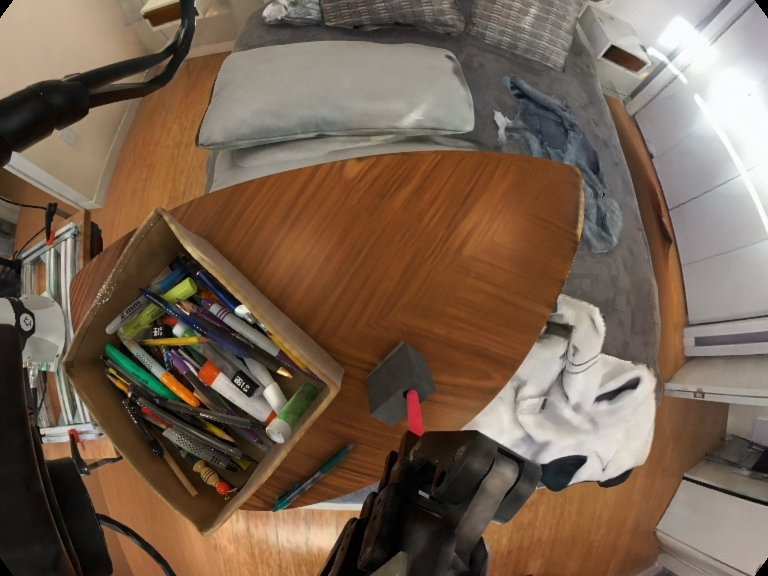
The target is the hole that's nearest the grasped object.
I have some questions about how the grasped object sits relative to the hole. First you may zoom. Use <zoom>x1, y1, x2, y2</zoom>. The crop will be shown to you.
<zoom>380, 340, 480, 440</zoom>
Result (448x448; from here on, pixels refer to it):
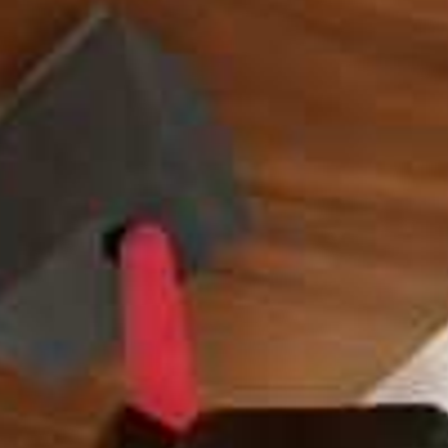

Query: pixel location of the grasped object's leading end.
(143, 237)

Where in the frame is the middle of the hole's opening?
(129, 243)

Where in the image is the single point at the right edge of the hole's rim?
(157, 236)

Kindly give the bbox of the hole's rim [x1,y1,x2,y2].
[101, 221, 157, 264]

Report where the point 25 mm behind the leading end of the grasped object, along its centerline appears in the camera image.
(151, 309)

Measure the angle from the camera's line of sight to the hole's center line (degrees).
41.6

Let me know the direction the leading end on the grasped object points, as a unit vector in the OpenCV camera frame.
[0.02, -0.19, 0.98]

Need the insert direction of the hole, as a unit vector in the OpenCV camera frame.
[-0.10, -0.37, 0.93]

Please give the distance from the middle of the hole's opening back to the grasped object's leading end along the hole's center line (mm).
3.2

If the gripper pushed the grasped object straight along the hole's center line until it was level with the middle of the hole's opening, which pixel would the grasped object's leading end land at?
(140, 227)

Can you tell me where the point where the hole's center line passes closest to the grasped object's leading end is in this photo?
(132, 254)

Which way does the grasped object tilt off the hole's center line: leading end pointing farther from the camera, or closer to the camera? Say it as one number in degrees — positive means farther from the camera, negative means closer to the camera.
12.3

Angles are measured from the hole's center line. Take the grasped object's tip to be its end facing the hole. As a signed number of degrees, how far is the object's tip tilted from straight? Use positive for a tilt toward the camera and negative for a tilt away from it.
-12.3°

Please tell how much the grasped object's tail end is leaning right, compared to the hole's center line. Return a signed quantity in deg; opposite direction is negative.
-4.1

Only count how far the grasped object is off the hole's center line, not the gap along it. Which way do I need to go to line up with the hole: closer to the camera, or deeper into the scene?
Deeper into the scene.

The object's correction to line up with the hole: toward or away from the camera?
Away
